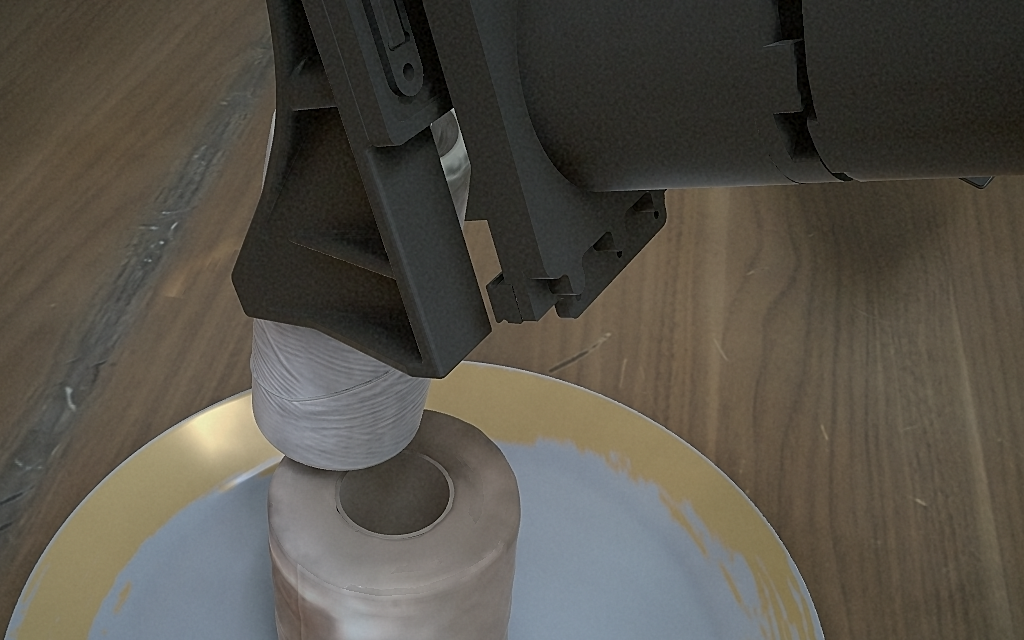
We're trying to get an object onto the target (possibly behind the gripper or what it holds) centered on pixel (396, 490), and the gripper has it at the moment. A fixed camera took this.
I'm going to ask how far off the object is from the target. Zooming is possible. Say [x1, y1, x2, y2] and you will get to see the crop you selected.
[100, 70, 670, 640]
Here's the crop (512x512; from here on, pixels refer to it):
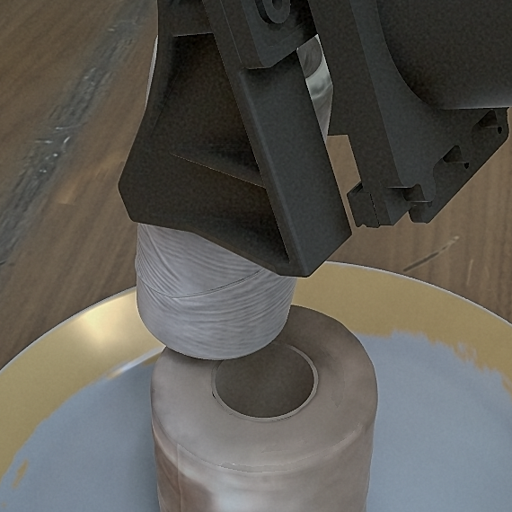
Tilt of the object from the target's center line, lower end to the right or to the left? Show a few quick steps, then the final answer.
Lower end at [212, 308]
20 mm back along its center line: [218, 264]
If it were straight, that would be at [210, 262]
The difference has a component of 7.6 px to the right
At about 3.22 px/mm, that's 7.6 / 3.22 = 2.4 mm
Its upper end leans asin(2.4 / 20) = 7° that way, so its lower end points to the left
=> Left
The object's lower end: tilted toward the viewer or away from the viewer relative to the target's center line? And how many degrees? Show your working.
If it were straight, the object would be seen about 46° from end-on
It's seen about 44° from end-on
Its upper end leans 46 - 44 = 2° toward the viewer, so its lower end points away from the viewer
=> 2° away
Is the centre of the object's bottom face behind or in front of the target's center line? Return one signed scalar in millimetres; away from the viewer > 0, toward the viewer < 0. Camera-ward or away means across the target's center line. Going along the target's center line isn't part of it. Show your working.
Lower end at [212, 308], target at [266, 377]
Gap along the axis ≈ 6.5 mm
Pushed straight on, it lands at [213, 322]
Its miss has a component of 56.7 px away from the viewer
Scale that way ≈ 2.28 px/mm
Offset = 56.7 / 2.28 = 24.9 mm
=> 24.9
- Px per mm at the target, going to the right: 3.2
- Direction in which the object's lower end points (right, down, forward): [-0.18, 0.74, 0.64]
